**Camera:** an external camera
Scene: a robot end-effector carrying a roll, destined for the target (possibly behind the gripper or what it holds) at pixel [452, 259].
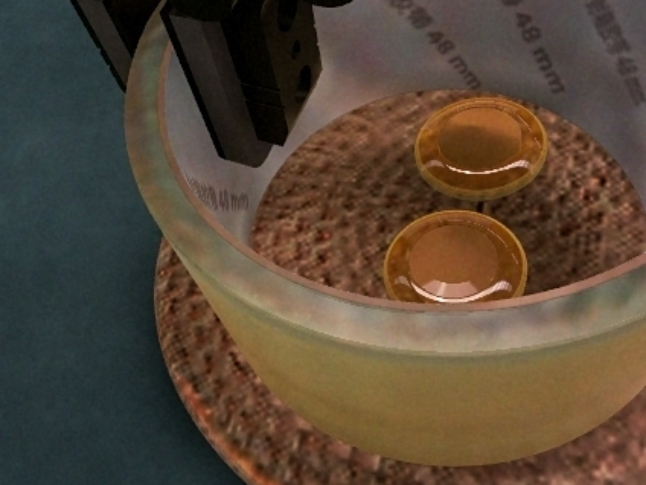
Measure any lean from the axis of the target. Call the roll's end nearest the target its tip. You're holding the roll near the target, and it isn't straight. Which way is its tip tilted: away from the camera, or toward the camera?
away
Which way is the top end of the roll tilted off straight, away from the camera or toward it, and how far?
Toward the camera, 3 degrees
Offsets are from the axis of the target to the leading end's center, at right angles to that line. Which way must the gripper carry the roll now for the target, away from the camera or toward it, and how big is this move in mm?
Away from the camera, 2 mm.
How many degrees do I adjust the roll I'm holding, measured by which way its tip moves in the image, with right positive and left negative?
2°
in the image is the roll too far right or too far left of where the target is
too far left
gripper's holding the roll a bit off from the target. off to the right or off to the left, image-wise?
to the left
